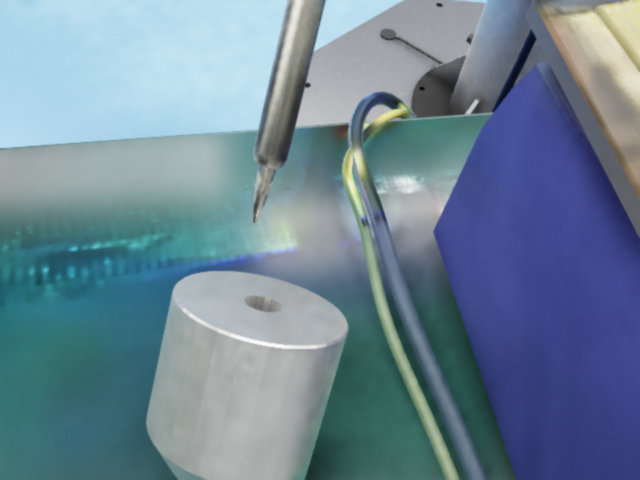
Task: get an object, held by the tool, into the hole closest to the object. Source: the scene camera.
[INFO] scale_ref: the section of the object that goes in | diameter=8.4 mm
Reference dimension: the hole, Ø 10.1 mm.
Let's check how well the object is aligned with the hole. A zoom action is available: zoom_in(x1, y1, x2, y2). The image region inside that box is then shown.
zoom_in(100, 60, 370, 330)
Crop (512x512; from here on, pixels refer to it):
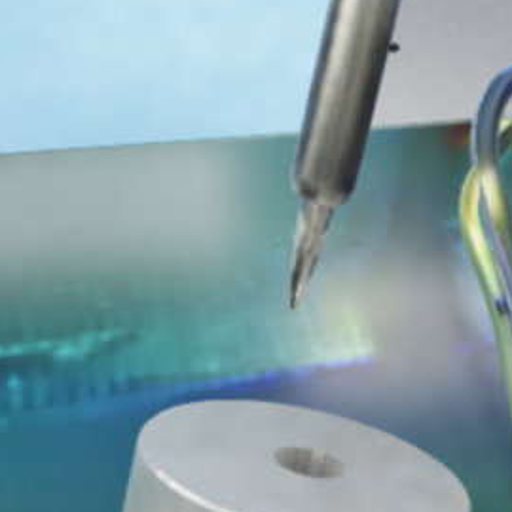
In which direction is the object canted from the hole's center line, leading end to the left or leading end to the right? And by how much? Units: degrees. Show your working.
Leading end at (293, 308)
30 mm back along its center line: (346, 80)
If it were straight, that would be at (347, 80)
The difference has a component of 0.8 px to the left
At about 8.07 px/mm, that's 0.8 / 8.07 = 0.1 mm
Its rear end leans asin(0.1 / 30) = 0° that way
So: 0°
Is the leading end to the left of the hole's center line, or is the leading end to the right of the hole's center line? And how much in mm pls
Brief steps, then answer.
Leading end at (293, 308), hole at (309, 462)
Gap along the axis ≈ 20.3 mm
Pushed straight in, it lands at (259, 450)
Its miss has a component of 51.3 px to the left
Scale that way ≈ 7.4 px/mm
Offset = 51.3 / 7.4 = 6.9 mm
So: 6.9 mm left
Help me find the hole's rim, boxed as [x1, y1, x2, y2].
[273, 447, 345, 478]
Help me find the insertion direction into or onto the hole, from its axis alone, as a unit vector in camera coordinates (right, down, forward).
[-0.25, 0.94, 0.23]
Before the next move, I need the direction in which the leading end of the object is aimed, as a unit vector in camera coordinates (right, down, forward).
[-0.25, 0.95, 0.20]
